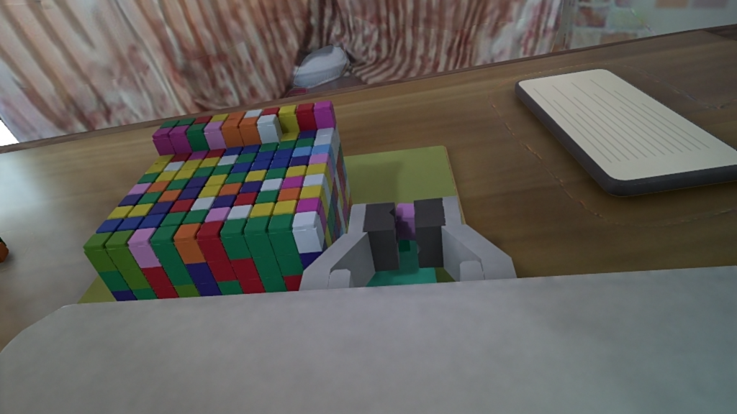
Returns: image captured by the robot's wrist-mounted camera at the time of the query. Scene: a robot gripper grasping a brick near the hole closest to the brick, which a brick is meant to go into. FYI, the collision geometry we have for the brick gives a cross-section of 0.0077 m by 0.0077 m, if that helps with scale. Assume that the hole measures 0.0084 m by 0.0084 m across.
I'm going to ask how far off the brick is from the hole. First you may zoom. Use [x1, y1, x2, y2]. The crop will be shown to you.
[350, 200, 470, 320]
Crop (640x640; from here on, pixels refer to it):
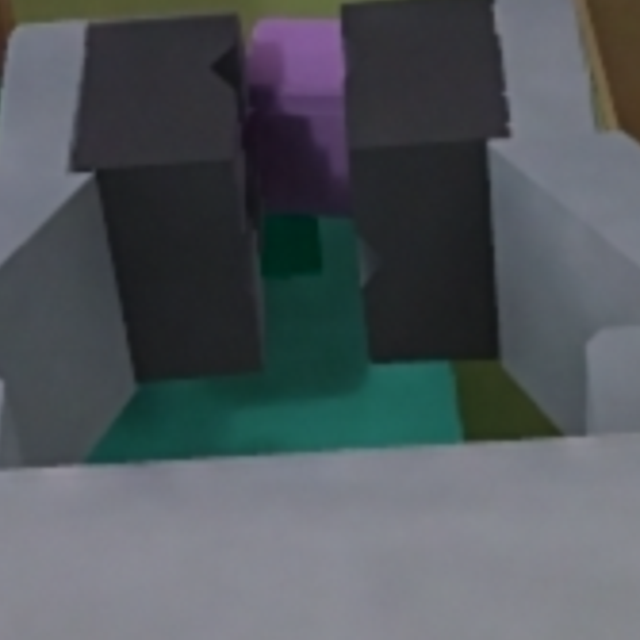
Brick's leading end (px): (318, 178)
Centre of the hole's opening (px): (263, 243)
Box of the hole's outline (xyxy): [206, 202, 323, 285]
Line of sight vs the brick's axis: 47°
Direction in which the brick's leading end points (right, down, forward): [0.15, 0.76, 0.63]
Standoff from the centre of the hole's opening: 12.8 mm
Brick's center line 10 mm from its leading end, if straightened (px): (304, 61)
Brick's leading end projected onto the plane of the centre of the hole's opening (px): (333, 317)

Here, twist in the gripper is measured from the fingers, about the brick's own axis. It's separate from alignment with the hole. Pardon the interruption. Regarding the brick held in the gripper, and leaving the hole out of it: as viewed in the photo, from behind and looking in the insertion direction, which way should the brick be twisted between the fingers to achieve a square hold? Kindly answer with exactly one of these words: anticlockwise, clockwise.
anticlockwise

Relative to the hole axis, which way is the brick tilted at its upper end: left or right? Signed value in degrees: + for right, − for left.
0

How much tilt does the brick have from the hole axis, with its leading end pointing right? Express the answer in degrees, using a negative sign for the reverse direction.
0

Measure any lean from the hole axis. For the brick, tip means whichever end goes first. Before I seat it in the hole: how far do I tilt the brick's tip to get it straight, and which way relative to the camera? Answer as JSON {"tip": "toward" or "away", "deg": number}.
{"tip": "toward", "deg": 4}

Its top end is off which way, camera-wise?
Toward the camera.

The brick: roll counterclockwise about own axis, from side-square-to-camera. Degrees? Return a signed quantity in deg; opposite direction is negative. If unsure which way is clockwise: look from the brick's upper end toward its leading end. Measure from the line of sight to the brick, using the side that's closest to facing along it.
-13

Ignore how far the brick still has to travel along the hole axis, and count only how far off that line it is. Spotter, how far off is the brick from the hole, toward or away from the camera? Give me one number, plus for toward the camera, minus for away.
+9.0 mm

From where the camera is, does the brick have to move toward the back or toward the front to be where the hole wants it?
back

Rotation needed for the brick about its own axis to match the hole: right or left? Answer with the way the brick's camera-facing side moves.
Right

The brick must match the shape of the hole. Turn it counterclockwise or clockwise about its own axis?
Counterclockwise

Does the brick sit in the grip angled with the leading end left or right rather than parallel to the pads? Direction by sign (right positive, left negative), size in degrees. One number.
0
